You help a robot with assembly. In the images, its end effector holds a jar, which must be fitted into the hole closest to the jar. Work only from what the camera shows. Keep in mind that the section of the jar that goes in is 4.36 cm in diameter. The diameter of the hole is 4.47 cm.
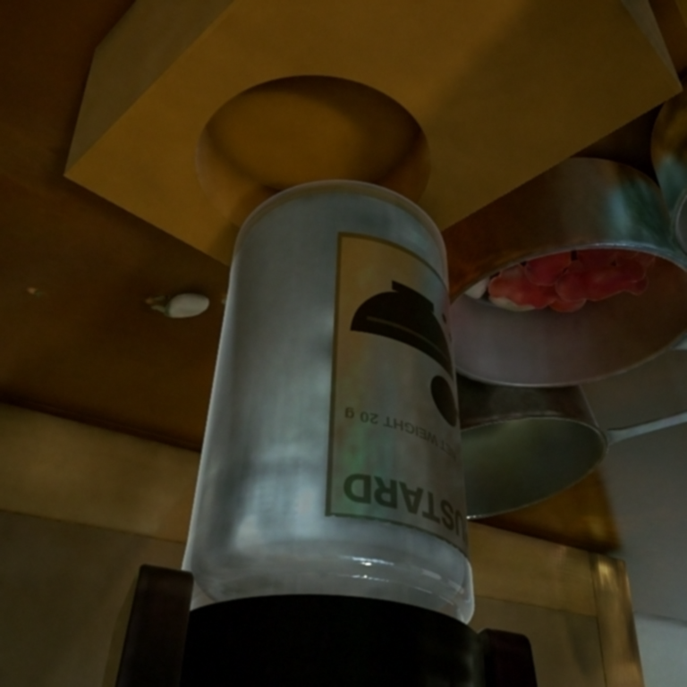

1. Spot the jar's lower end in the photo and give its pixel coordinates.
(340, 256)

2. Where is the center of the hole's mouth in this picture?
(314, 172)

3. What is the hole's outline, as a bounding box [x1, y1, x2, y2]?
[196, 75, 430, 247]

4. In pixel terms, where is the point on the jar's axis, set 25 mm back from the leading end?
(336, 352)

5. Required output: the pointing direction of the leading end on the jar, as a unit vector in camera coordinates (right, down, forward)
[0.03, -0.80, 0.60]

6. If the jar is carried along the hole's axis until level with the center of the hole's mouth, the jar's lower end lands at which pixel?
(340, 234)

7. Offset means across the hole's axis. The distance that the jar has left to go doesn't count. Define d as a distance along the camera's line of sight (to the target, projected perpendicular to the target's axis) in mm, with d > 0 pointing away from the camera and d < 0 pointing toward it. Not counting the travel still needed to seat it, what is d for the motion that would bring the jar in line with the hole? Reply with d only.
-18

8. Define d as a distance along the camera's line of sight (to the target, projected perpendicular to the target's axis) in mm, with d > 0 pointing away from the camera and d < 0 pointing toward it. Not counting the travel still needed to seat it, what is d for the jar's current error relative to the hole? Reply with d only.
18

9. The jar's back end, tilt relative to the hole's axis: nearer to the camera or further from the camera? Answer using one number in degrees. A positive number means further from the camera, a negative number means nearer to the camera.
-6

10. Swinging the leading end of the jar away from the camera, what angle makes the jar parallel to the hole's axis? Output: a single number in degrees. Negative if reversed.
-6

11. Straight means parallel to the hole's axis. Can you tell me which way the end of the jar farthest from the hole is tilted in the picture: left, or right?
Left

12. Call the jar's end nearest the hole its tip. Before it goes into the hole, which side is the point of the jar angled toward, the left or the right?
It's angled toward the right.
